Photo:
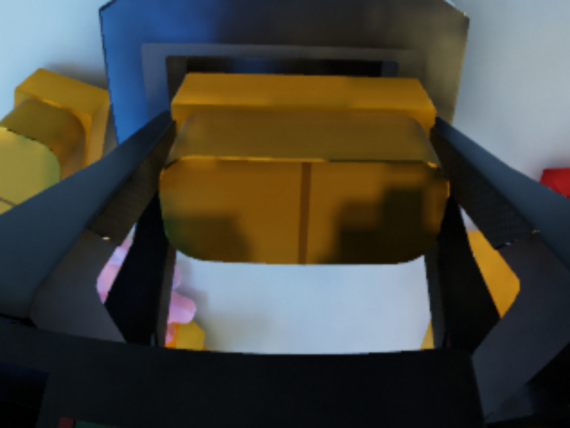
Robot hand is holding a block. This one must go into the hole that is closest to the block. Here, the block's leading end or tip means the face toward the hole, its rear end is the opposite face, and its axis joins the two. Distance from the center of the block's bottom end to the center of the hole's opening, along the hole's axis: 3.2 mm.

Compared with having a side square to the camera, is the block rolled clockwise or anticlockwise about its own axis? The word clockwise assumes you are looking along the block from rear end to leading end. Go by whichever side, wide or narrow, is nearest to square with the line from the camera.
Clockwise

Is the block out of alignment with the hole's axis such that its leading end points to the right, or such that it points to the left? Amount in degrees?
1 deg left

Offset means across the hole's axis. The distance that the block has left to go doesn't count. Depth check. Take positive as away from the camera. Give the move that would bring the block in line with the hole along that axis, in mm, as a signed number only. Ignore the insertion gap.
-3

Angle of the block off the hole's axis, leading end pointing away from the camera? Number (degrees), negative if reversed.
1
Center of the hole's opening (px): (280, 111)
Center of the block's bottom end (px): (301, 126)
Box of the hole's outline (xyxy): [164, 55, 399, 161]
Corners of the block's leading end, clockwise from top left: (186, 72), (419, 78), (404, 174), (193, 169)
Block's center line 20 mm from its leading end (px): (302, 166)
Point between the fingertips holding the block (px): (302, 134)
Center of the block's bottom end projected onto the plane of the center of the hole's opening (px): (301, 121)
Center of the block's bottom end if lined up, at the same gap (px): (279, 116)
